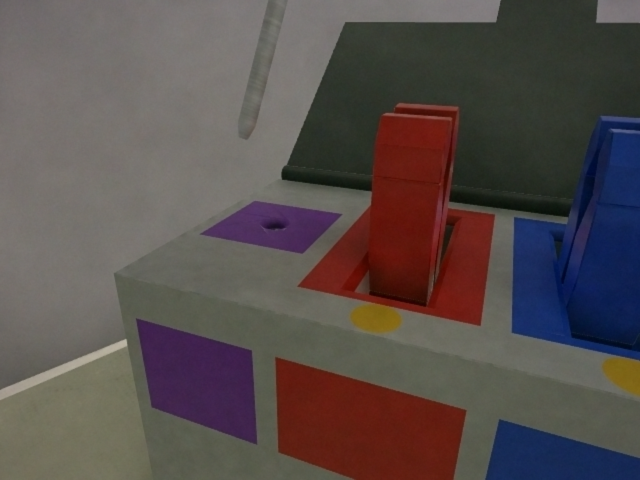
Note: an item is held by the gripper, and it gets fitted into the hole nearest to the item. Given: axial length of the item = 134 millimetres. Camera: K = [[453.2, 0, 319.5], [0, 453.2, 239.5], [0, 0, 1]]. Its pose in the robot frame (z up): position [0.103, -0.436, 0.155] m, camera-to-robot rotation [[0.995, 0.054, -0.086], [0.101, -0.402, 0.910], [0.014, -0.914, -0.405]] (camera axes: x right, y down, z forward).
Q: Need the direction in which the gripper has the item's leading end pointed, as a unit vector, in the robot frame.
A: [-0.24, -0.24, -0.94]

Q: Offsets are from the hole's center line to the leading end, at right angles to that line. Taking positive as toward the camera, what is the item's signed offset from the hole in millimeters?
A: +5.1 mm

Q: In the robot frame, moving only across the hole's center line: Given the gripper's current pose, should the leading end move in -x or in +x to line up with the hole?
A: +x

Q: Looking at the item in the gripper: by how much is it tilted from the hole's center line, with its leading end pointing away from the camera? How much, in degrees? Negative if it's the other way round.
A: -11

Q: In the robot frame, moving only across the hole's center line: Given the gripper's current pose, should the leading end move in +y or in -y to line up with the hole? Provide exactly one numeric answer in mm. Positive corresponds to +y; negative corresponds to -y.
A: 6.9

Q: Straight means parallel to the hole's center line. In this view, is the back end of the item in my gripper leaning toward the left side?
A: No

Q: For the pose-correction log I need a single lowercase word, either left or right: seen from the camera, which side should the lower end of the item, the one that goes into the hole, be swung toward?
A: right

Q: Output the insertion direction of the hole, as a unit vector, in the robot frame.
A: [0.00, 0.00, -1.00]
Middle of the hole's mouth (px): [275, 223]
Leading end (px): [243, 138]
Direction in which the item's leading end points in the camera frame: [-0.28, 0.94, 0.18]

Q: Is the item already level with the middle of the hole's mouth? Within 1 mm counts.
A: No
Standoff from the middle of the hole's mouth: 28.1 mm
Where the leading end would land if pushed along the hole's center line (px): [248, 230]
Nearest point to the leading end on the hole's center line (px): [272, 135]
